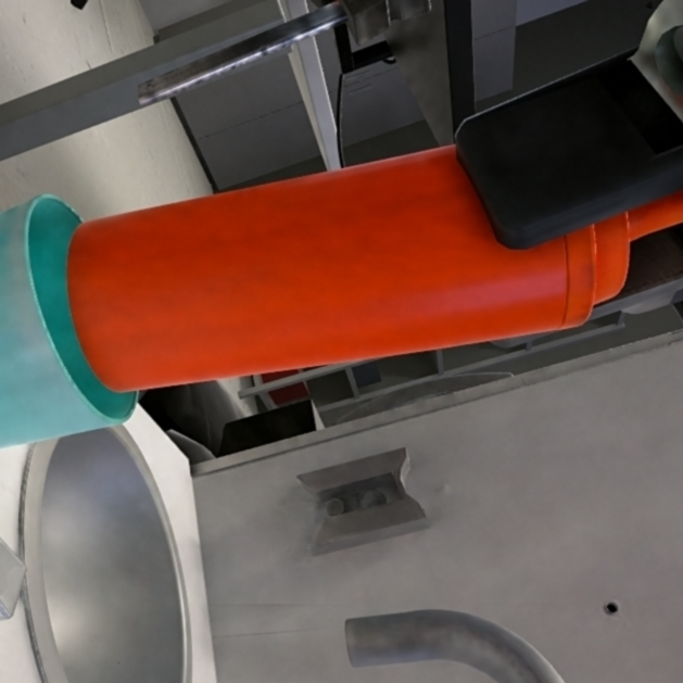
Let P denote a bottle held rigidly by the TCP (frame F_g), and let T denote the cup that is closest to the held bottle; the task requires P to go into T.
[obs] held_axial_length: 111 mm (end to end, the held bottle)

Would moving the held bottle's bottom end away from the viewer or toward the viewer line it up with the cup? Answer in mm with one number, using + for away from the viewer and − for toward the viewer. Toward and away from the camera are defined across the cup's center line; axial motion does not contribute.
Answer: -0.4

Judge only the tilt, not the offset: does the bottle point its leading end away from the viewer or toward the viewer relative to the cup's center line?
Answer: Away

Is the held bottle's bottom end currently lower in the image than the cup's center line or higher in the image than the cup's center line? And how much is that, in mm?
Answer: Lower, 0.7 mm

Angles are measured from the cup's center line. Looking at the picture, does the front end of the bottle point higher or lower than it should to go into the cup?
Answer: higher

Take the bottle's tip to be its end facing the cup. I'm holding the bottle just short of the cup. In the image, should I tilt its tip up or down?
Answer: Down
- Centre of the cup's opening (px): (89, 308)
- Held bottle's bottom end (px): (106, 307)
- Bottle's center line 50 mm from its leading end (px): (357, 262)
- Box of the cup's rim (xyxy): [28, 198, 136, 417]
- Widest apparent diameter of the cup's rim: 230 px
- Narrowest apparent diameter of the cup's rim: 79 px
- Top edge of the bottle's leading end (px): (88, 220)
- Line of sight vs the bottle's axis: 67 deg
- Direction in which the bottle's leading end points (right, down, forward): [-0.96, 0.15, 0.24]
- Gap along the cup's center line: 3.4 mm
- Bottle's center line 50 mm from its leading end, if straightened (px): (349, 227)
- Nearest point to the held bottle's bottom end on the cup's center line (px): (104, 303)
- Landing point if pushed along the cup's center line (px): (91, 312)
